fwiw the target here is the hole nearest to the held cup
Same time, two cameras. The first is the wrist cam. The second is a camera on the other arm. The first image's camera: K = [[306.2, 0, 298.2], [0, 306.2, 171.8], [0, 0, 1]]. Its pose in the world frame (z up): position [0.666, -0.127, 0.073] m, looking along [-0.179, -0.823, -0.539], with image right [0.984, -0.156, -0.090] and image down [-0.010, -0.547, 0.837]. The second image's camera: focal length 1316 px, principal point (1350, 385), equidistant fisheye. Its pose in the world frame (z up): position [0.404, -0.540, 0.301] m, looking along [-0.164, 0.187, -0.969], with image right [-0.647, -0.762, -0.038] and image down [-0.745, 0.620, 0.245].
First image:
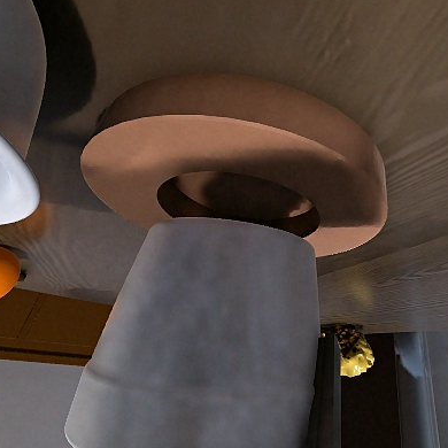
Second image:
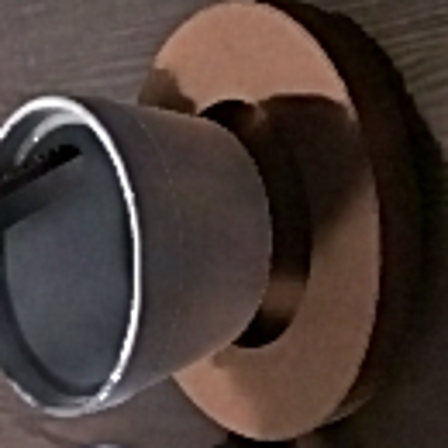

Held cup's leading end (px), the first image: (236, 238)
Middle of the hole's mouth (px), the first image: (240, 215)
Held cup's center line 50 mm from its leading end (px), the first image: (212, 368)
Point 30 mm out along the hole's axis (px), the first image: (227, 278)
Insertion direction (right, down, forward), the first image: [0.09, -0.84, 0.54]
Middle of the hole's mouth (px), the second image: (235, 225)
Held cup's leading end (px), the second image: (197, 235)
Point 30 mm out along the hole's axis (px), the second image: (166, 241)
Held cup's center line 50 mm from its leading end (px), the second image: (86, 252)
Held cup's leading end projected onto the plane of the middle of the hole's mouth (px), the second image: (227, 228)
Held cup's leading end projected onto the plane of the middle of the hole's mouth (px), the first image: (242, 211)
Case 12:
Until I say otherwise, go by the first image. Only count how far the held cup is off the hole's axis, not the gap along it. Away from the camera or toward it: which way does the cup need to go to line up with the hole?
away
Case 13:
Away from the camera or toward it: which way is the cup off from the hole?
toward
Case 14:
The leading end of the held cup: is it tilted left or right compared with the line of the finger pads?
Right
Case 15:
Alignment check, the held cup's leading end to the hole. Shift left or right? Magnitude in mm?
0 mm
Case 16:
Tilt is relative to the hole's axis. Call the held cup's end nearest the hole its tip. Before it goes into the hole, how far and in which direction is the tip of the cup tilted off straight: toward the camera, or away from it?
8° toward the camera
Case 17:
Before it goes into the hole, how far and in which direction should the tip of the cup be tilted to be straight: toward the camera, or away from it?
8° away from the camera
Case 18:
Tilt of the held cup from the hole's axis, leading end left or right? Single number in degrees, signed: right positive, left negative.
-1
